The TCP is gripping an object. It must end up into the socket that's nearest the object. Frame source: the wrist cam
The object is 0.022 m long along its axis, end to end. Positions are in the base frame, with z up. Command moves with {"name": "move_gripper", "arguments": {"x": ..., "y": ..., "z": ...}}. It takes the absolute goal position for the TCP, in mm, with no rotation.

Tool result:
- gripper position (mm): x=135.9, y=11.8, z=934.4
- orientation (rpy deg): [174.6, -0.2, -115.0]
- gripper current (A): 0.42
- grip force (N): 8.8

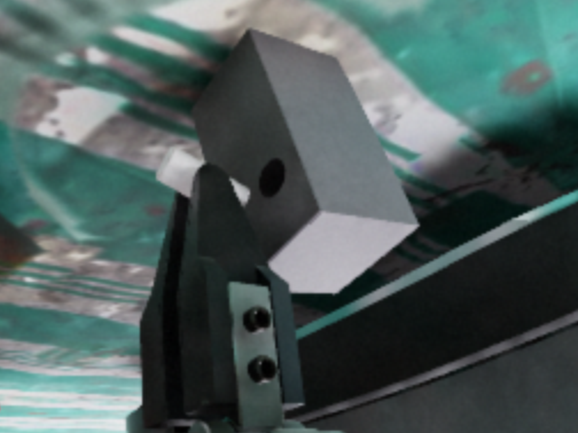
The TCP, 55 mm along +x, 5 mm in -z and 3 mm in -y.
{"name": "move_gripper", "arguments": {"x": 190.9, "y": 8.8, "z": 929.4}}
